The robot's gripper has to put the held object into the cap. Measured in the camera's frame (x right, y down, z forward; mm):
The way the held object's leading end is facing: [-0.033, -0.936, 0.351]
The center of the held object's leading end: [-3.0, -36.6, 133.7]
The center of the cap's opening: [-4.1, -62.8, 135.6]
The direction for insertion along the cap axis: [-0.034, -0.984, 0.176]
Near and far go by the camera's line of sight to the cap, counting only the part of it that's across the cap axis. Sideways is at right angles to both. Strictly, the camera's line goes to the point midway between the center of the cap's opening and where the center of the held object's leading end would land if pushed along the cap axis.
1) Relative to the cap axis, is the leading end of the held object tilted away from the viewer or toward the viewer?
Away

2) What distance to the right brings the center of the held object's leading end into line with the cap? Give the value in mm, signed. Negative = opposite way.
-0.2

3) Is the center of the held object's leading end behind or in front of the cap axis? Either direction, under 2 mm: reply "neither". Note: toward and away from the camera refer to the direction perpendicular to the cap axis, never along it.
Behind

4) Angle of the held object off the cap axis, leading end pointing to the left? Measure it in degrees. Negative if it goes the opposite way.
-0.1
